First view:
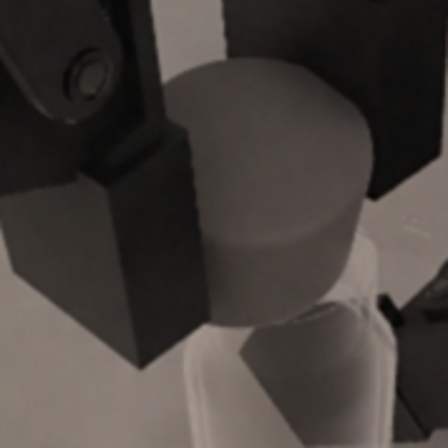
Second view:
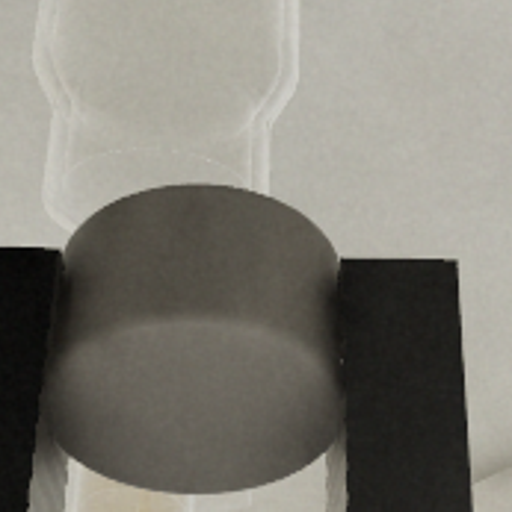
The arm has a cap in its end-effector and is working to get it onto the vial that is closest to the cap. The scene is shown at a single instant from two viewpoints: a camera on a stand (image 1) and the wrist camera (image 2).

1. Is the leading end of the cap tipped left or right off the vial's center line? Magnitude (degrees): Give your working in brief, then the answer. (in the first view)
Leading end at (235, 238)
10 mm back along its center line: (246, 162)
If it were straight, that would be at (227, 149)
The difference has a component of 17.9 px right
At about 12.32 px/mm, that's 17.9 / 12.32 = 1.5 mm
Its rear end leans asin(1.5 / 10) = 9° that way, so its leading end points left
=> left, 9 deg

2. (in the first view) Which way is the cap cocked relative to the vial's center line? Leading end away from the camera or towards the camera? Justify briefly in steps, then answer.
Leading end at (235, 238)
10 mm back along its center line: (246, 162)
If it were straight, that would be at (227, 149)
The difference has a component of 12.4 px towards the camera
At about 7.72 px/mm, that's 12.4 / 7.72 = 1.6 mm
Its rear end leans asin(1.6 / 10) = 9° that way, so its leading end points away from the camera
=> away

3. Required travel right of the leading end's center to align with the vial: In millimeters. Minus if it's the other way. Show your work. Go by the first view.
Leading end at (235, 238), vial at (283, 254)
Gap along the axis ≈ 3.0 mm
Pushed straight on, it lands at (237, 262)
Its miss has a component of 46.6 px left
Scale that way ≈ 11.28 px/mm
Offset = 46.6 / 11.28 = 4.1 mm
=> 4.1

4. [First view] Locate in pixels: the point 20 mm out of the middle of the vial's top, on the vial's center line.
(274, 68)

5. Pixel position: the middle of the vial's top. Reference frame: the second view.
(155, 221)

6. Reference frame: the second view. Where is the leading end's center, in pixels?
(201, 274)

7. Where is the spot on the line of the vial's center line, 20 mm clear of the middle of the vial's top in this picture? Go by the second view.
(135, 495)

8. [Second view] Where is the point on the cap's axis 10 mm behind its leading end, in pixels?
(193, 390)

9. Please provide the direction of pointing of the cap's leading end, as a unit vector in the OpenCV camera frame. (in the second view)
[-0.01, -0.68, 0.74]

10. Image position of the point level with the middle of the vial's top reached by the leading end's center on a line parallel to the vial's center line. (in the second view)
(203, 238)

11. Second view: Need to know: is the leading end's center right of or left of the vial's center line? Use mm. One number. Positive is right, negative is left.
3.5
